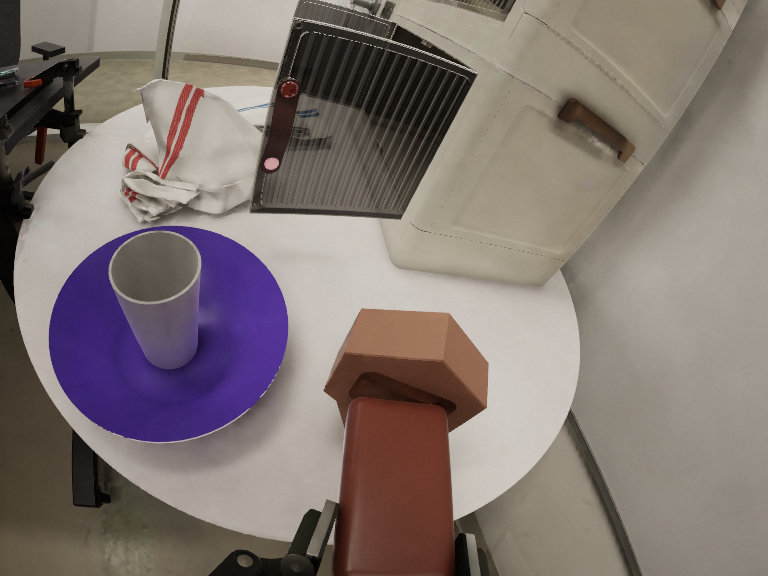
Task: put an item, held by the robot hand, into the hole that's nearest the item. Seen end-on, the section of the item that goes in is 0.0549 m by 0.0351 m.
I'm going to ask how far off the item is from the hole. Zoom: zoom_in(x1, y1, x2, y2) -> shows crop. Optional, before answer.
zoom_in(240, 256, 560, 576)
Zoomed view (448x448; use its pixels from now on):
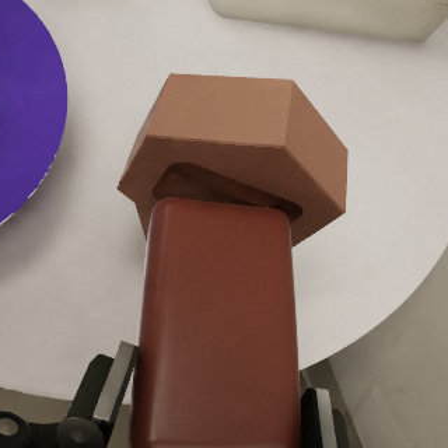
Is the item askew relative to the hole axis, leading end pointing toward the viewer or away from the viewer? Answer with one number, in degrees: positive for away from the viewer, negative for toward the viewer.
1
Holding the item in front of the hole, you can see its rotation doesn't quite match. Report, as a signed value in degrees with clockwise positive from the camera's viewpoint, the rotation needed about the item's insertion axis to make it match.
+12 degrees
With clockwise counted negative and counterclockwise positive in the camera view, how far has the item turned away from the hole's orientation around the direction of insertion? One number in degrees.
+12°
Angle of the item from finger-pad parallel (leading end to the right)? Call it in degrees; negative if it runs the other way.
-13
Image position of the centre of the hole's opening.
(225, 204)
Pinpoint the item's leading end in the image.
(217, 216)
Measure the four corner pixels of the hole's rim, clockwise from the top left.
(175, 155), (311, 208), (265, 241), (146, 197)
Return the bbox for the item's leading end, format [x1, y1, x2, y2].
[156, 192, 283, 236]
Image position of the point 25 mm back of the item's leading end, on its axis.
(216, 272)
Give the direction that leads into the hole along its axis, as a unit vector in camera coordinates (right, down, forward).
[0.22, -0.65, 0.73]
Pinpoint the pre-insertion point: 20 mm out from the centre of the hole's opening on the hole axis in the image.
(216, 245)
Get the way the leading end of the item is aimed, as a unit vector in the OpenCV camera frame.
[0.04, -0.66, 0.75]
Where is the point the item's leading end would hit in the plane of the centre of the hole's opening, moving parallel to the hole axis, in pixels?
(220, 201)
